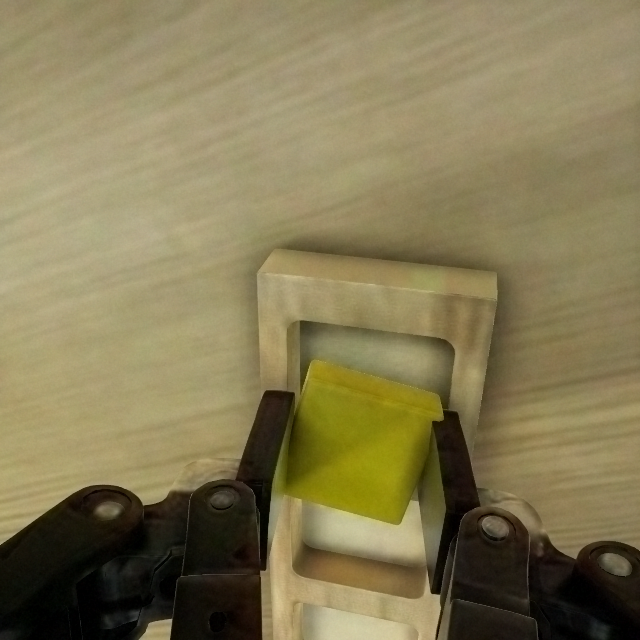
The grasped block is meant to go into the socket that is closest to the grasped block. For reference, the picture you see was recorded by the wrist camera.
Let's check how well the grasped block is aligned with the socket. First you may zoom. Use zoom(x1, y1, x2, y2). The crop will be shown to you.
zoom(180, 260, 530, 610)
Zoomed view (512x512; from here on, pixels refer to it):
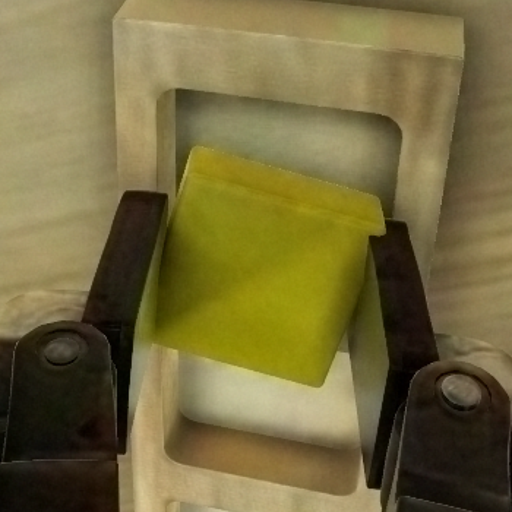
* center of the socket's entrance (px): [271, 202]
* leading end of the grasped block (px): [258, 250]
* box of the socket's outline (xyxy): [155, 85, 406, 310]
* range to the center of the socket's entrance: 16.4 cm
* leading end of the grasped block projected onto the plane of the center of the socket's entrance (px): [264, 231]
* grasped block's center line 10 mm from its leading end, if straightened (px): [247, 290]

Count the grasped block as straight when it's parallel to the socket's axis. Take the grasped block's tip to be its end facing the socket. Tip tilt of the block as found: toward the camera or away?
As found, the tip is tilted 9.5° away from the camera.

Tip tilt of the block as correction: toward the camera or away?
As correction, the tip should be tilted 9.5° toward the camera.

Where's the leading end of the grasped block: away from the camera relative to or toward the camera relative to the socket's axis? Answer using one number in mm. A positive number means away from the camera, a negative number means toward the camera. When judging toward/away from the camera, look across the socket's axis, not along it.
6.5

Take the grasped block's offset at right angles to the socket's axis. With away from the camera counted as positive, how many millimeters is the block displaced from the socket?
6.5 mm

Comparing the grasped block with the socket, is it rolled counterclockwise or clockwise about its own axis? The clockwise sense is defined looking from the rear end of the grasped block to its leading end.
clockwise

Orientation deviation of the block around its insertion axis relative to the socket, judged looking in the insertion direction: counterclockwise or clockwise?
clockwise

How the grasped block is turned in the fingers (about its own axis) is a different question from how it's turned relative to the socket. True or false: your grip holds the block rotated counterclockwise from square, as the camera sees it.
False

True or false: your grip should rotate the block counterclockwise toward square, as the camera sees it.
True
